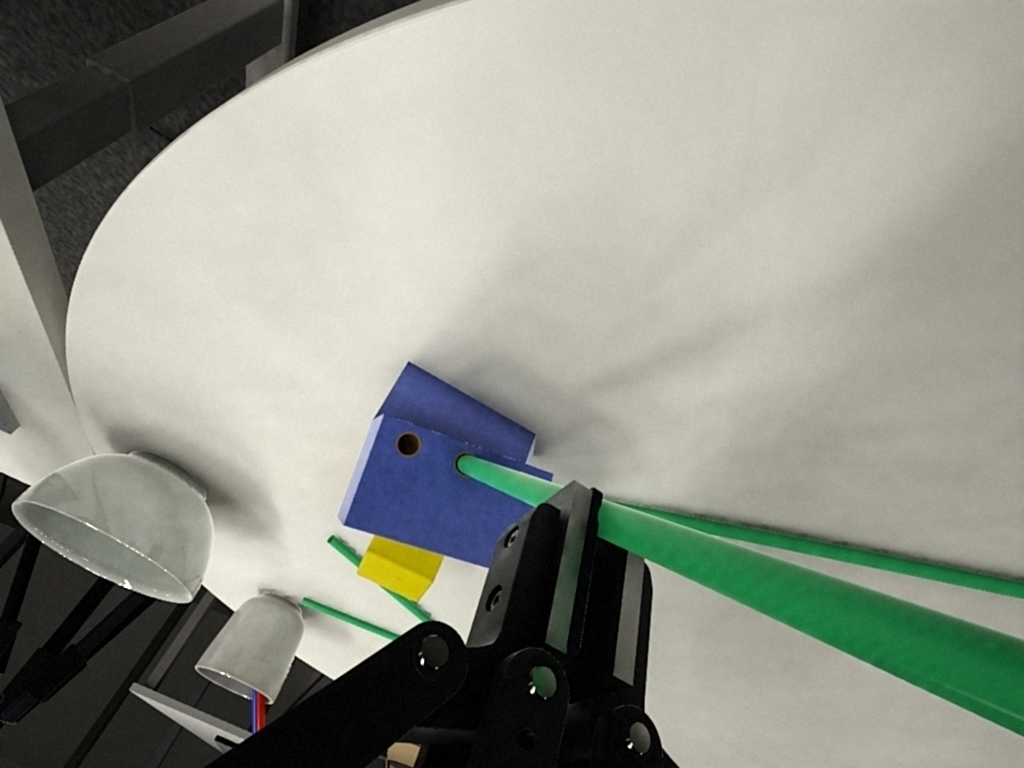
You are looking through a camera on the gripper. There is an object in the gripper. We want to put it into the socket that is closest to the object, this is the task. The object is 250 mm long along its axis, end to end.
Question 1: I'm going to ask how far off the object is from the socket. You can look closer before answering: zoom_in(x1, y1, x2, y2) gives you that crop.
zoom_in(410, 420, 510, 520)
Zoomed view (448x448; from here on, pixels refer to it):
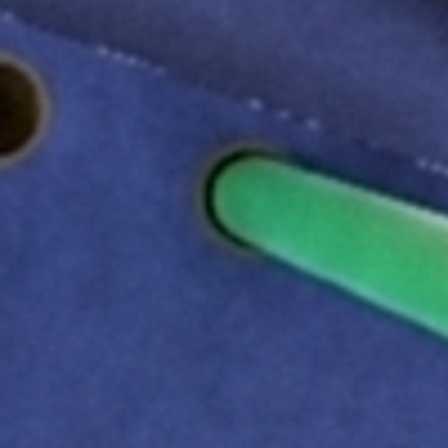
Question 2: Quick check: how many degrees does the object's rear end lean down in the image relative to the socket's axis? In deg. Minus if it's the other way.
+4.6
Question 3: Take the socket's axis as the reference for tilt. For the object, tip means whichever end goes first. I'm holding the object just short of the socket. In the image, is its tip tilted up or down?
Up
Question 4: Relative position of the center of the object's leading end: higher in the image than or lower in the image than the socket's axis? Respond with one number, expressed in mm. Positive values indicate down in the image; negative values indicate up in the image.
0.0
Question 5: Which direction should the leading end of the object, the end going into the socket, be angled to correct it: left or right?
left
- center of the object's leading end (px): (256, 199)
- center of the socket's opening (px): (255, 199)
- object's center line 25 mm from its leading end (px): (320, 225)
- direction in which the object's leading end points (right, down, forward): [-0.30, 0.04, 0.95]
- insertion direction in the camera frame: [-0.33, 0.12, 0.94]
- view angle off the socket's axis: 14.8°
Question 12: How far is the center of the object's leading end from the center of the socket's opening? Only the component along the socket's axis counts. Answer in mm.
Can't tell exactly from nearly end-on: about 0 to 8 mm. A side view would help.
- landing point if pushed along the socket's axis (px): (253, 199)
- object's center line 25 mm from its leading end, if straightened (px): (329, 202)
